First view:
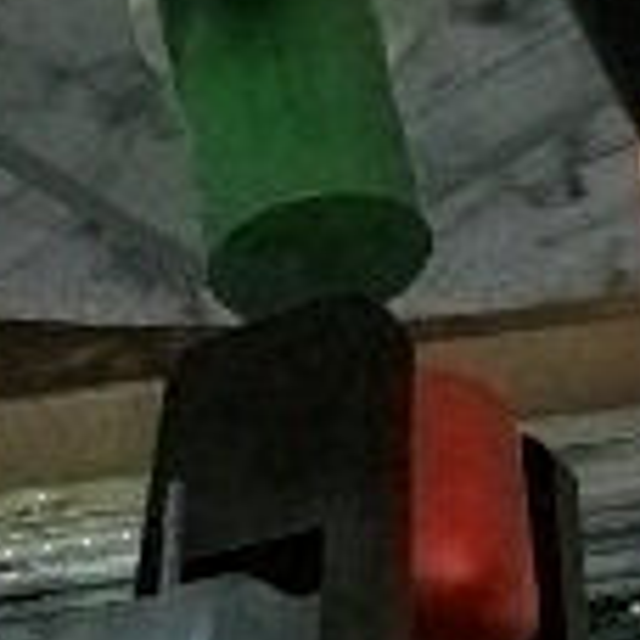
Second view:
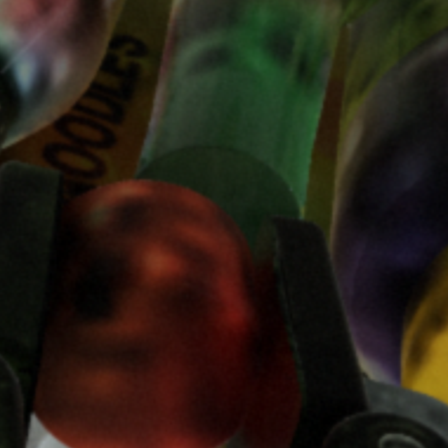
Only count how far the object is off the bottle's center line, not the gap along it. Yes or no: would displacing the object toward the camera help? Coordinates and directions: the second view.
No

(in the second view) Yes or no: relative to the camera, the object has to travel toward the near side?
No

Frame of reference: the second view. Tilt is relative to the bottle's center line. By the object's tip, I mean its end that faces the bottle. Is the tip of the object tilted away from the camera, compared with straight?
Yes

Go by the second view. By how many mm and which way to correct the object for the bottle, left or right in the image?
6.5 mm right

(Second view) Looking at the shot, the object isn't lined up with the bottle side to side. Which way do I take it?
Right

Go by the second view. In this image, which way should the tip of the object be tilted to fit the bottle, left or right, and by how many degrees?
Right, 8 degrees
